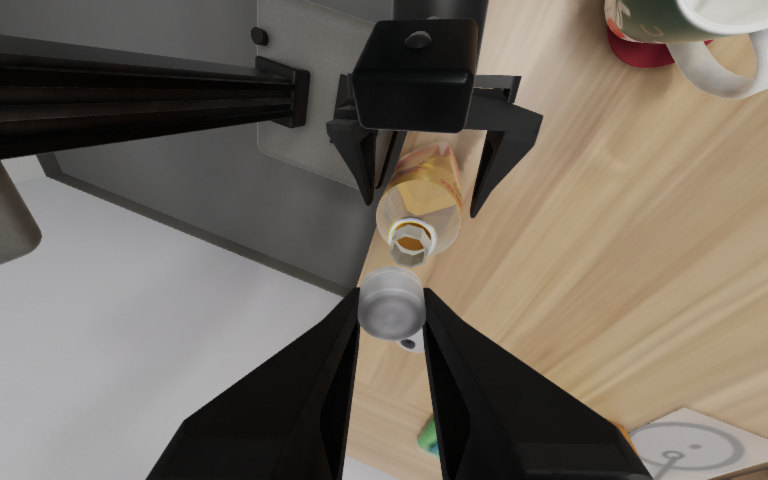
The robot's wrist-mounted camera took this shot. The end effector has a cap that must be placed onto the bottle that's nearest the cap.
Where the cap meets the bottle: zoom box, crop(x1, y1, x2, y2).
crop(310, 200, 460, 350)
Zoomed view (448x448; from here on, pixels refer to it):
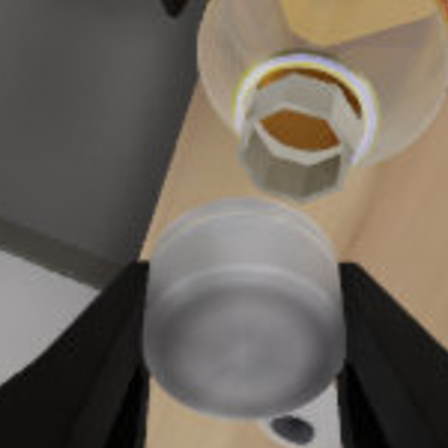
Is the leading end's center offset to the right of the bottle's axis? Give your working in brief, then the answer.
Leading end at (243, 277), bottle at (293, 154)
Gap along the axis ≈ 37.3 mm
Pushed straight on, it lands at (281, 152)
Its miss has a component of 11.8 px to the left
Scale that way ≈ 5.07 px/mm
Offset = 11.8 / 5.07 = 2.3 mm
Answer: No
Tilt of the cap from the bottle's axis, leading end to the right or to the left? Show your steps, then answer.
Leading end at (243, 277)
10 mm back along its center line: (243, 322)
If it were straight, that would be at (228, 324)
The difference has a component of 14.0 px to the right
At about 6.95 px/mm, that's 14.0 / 6.95 = 2.0 mm
Its back end leans asin(2.0 / 10) = 12° that way, so its leading end points to the left
Answer: Left
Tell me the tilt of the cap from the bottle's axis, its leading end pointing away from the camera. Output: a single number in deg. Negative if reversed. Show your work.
Leading end at (243, 277)
10 mm back along its center line: (243, 322)
If it were straight, that would be at (228, 324)
The difference has a component of 4.7 px nearer to the camera
At about 4.89 px/mm, that's 4.7 / 4.89 = 1.0 mm
Its back end leans asin(1.0 / 10) = 6° that way, so its leading end points further from the camera
Answer: 6
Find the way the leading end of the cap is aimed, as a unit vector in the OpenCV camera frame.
[0.02, -0.46, 0.89]
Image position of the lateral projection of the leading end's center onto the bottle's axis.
(257, 281)
